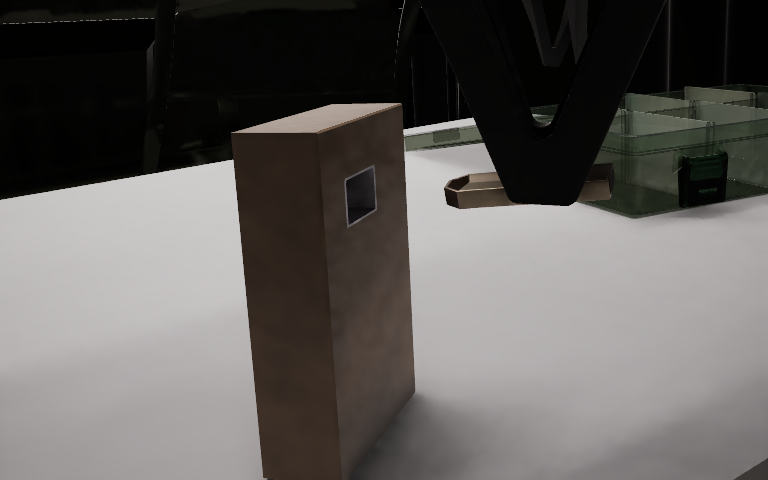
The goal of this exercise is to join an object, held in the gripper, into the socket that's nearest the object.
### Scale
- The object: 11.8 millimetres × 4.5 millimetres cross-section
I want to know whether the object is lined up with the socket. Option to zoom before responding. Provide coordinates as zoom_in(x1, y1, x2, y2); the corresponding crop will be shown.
zoom_in(290, 0, 650, 360)
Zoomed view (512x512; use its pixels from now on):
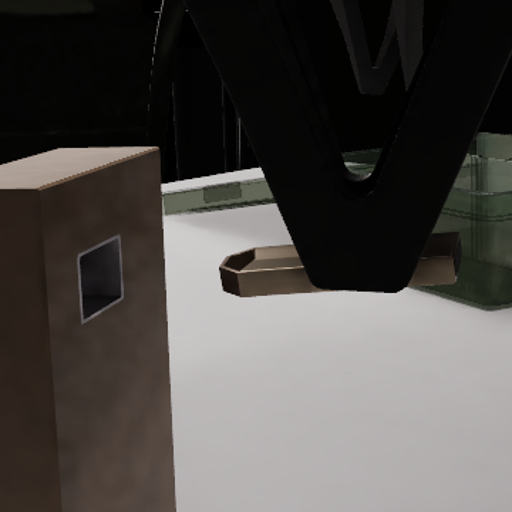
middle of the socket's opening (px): [101, 277]
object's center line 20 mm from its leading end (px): [345, 265]
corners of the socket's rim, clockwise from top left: [79, 257], [118, 237], [121, 296], [83, 320]
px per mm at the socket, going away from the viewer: 2.2
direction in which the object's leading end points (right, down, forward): [-0.93, 0.05, 0.35]
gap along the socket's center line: 19.6 mm
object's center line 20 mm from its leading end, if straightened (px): [345, 276]
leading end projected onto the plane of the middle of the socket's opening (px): [113, 271]
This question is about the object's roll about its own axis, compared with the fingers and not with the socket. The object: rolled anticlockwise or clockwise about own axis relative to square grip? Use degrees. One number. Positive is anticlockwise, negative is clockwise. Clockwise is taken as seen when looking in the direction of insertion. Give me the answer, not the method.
8
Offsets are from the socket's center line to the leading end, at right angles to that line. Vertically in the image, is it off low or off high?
High
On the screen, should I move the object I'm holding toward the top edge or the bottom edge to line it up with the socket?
bottom
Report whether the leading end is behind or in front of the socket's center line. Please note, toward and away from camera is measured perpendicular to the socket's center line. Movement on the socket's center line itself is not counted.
behind
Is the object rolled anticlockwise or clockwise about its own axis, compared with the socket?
anticlockwise
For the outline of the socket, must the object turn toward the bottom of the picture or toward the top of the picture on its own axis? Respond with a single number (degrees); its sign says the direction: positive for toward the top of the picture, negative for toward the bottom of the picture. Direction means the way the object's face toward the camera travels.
9
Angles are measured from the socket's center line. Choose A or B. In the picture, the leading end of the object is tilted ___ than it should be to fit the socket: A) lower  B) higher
A
